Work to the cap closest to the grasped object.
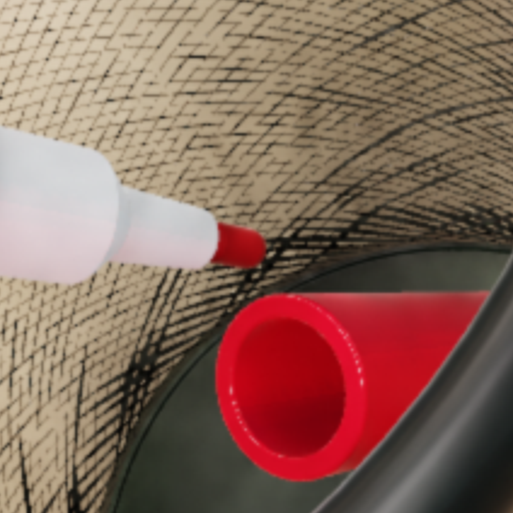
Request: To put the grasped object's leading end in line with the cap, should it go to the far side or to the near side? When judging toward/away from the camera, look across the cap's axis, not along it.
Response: far side

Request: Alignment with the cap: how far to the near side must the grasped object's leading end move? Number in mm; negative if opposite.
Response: -2.4

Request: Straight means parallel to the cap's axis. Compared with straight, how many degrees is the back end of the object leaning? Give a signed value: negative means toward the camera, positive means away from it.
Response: +6°

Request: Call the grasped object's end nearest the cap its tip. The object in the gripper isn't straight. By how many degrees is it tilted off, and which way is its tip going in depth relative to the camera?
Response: 6°, tip toward the camera

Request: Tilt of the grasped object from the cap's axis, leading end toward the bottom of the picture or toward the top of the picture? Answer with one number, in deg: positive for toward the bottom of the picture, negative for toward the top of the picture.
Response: 10

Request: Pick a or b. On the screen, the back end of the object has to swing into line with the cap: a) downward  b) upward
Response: a
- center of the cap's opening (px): (285, 386)
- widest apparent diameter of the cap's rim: 141 px
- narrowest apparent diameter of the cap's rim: 109 px
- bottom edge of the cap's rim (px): (293, 457)
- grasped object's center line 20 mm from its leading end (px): (75, 216)
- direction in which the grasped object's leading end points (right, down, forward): [0.84, 0.17, 0.51]
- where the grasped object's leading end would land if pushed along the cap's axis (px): (291, 250)
